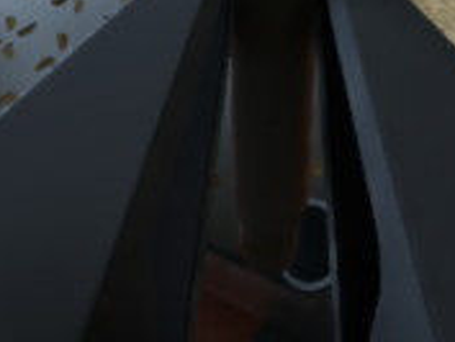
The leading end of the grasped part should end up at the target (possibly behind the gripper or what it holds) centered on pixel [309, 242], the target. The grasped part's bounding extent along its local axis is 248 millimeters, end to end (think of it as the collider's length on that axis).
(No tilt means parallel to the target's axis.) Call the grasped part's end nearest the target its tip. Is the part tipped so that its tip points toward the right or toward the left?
Its tip points toward the left.

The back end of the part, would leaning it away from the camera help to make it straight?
No

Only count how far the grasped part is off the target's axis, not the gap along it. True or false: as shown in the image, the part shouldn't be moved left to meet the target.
True

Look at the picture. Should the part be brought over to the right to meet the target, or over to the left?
right

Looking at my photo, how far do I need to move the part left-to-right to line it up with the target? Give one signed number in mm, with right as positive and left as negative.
+8.8 mm
